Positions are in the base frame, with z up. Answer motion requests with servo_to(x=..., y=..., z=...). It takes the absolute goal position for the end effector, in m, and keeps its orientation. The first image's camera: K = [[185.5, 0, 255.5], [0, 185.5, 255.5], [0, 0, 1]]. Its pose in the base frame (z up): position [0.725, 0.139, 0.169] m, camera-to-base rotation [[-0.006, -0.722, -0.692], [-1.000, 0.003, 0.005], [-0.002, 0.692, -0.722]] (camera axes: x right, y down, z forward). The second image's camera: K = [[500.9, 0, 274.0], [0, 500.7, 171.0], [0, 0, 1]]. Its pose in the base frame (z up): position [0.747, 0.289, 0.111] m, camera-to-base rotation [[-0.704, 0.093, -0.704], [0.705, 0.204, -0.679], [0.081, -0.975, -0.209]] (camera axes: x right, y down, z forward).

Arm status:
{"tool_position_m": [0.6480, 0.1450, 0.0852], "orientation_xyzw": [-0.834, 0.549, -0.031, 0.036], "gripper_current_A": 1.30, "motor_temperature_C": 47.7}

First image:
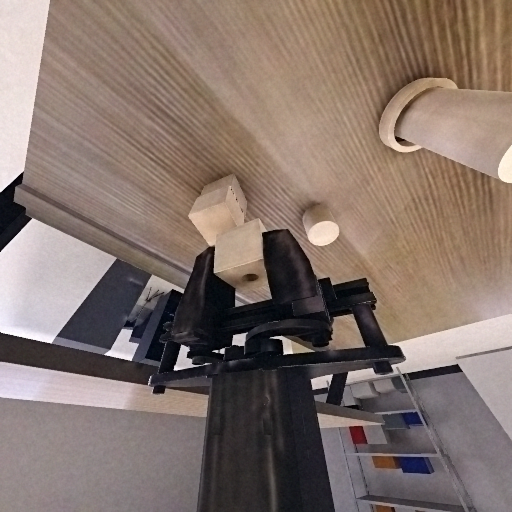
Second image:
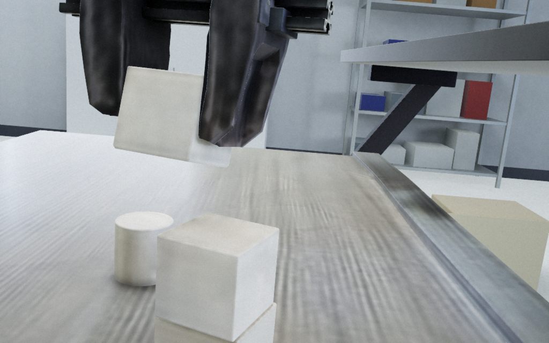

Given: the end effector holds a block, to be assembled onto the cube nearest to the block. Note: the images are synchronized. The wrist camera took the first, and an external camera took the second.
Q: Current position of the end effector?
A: [0.6480, 0.1450, 0.0852]
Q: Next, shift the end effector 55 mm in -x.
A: servo_to(x=0.5930, y=0.1450, z=0.0852)
